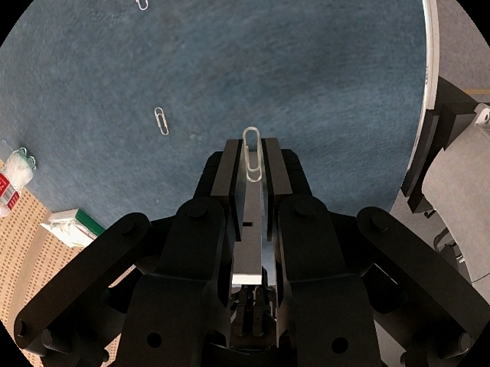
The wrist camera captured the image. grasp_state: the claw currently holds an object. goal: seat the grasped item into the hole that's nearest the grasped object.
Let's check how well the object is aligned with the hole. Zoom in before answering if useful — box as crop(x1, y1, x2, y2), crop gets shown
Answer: crop(190, 110, 320, 240)
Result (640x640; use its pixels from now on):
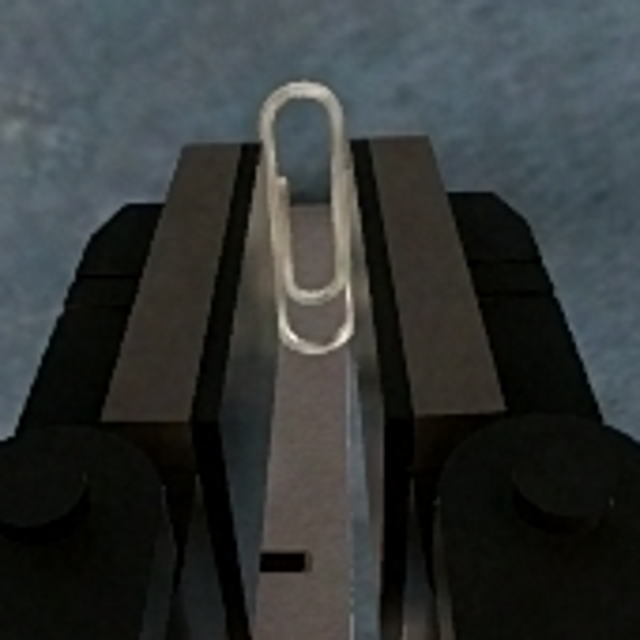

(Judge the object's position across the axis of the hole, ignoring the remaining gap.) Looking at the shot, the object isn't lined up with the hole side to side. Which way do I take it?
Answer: Left

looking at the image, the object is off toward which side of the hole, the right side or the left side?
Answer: the right side

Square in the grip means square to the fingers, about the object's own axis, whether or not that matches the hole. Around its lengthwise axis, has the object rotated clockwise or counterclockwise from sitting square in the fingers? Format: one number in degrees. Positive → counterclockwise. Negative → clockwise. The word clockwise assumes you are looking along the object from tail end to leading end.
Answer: 10

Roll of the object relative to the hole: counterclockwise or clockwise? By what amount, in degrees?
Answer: counterclockwise, 11°

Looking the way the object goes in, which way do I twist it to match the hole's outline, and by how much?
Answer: Clockwise, 11°

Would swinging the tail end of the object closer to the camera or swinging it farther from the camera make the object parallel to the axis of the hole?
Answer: closer
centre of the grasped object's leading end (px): (318, 351)
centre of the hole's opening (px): (268, 562)
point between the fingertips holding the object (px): (311, 275)
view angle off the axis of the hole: 31°
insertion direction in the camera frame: [0.07, 0.68, 0.73]
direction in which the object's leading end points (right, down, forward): [0.07, 0.78, 0.63]
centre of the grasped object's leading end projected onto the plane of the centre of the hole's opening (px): (326, 557)
